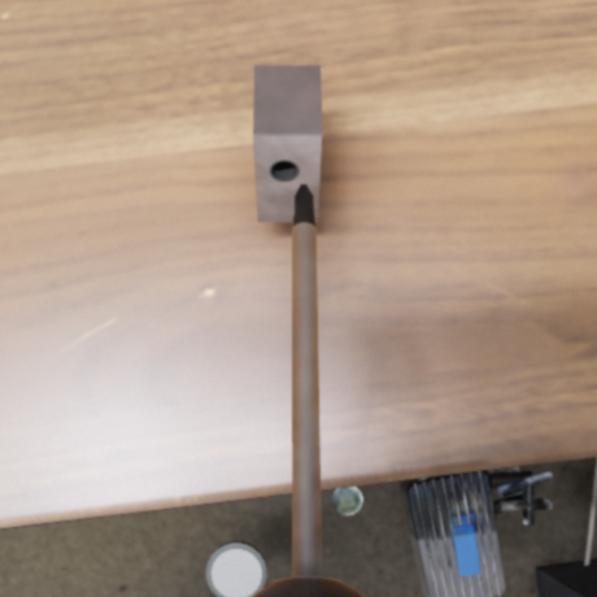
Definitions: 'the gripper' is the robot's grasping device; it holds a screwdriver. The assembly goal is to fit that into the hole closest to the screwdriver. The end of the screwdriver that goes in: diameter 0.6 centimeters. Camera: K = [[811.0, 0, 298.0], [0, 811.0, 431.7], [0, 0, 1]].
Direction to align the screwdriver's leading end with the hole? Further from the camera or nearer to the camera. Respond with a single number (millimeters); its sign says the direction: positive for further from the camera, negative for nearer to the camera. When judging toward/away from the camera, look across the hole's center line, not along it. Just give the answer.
0.4

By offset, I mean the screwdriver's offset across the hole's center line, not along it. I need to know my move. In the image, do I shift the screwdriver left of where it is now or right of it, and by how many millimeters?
Left of it, 4.9 mm

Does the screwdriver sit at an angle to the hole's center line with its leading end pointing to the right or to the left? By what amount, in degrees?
Right, 1 degree

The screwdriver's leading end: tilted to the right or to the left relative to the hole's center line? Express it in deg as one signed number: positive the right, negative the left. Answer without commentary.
1

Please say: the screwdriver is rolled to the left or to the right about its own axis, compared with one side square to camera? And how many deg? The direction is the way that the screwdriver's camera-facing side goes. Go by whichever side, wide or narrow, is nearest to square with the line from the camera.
Right, 1 degree

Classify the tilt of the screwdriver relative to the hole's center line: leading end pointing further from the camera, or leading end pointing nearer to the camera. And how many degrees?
Nearer, 1 degree

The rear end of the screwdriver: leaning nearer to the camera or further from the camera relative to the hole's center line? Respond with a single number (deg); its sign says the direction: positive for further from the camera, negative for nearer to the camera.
1

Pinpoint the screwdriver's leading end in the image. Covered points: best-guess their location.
[303, 185]

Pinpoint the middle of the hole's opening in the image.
[284, 171]

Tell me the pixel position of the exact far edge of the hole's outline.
[284, 180]

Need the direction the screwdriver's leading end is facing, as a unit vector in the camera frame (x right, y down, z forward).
[0.00, -0.91, 0.41]

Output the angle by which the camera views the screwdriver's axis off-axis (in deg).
49 degrees

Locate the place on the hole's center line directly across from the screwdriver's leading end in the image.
[284, 186]

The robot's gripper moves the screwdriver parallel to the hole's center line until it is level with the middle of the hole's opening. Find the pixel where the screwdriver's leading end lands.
[303, 169]
